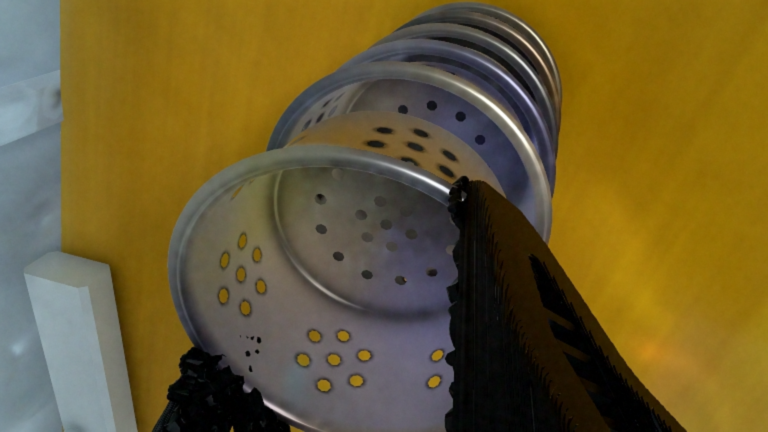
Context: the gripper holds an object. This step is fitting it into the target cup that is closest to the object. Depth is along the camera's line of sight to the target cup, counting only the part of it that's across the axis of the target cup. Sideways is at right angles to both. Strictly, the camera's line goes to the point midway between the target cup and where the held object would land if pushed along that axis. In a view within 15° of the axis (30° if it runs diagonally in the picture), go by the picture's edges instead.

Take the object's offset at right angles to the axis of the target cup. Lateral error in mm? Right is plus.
-0.8 mm
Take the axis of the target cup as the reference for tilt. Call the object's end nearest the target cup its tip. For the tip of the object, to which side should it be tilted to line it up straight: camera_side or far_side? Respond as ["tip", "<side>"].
["tip", "far_side"]
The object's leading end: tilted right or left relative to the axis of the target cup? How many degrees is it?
Left, 6°
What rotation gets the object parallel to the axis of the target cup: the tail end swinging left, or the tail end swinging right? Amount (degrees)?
Left, 6°
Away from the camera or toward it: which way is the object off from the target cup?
away
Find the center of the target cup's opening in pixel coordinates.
(396, 213)
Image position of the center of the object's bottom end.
(386, 223)
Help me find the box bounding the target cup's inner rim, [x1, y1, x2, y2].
[272, 78, 536, 324]
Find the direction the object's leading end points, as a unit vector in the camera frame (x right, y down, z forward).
[0.22, -0.53, 0.82]
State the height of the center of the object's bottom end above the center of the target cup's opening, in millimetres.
5.5 mm
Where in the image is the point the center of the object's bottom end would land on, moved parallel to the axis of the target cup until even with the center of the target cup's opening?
(392, 213)
